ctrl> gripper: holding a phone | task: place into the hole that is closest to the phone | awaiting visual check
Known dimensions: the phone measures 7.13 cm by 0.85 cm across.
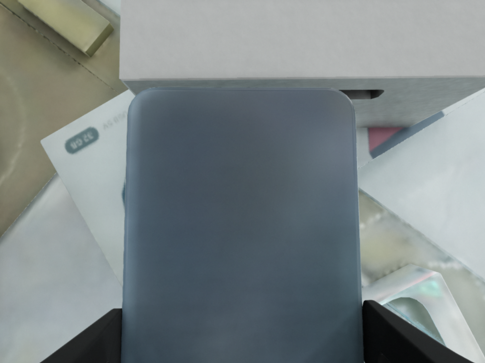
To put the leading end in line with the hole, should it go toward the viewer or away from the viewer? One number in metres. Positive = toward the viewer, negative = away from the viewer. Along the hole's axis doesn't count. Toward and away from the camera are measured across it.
-0.0305
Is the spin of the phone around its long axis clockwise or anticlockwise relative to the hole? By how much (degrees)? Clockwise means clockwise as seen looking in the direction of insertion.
1° clockwise
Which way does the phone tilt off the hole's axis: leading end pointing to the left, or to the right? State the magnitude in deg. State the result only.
0°
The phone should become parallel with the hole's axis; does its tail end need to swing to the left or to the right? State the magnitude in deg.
0°
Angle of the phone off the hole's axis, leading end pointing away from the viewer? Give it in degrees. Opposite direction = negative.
1
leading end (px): (241, 89)
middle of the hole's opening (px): (287, 95)
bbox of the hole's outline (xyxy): [192, 89, 386, 100]
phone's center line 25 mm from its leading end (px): (242, 166)
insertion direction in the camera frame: [-0.01, -1.00, 0.08]
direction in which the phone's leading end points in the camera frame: [0.00, -1.00, 0.10]
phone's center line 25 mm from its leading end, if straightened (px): (242, 167)
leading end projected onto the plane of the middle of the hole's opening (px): (241, 66)
